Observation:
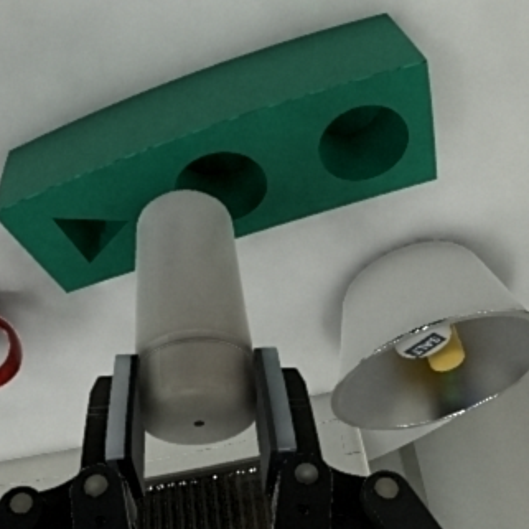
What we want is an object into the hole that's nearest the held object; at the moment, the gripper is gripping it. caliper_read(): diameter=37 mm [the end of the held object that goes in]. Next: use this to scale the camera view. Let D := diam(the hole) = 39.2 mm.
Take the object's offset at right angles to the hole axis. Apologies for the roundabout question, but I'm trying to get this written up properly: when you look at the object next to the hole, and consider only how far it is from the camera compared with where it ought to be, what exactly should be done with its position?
Move it farther from the camera

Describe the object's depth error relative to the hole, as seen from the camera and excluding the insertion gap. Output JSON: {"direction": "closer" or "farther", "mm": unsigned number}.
{"direction": "closer", "mm": 1.8}

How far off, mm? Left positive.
16.5 mm

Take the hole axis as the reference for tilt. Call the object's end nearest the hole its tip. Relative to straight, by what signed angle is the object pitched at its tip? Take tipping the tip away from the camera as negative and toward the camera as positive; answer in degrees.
-4°

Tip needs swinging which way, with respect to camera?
Toward the camera.
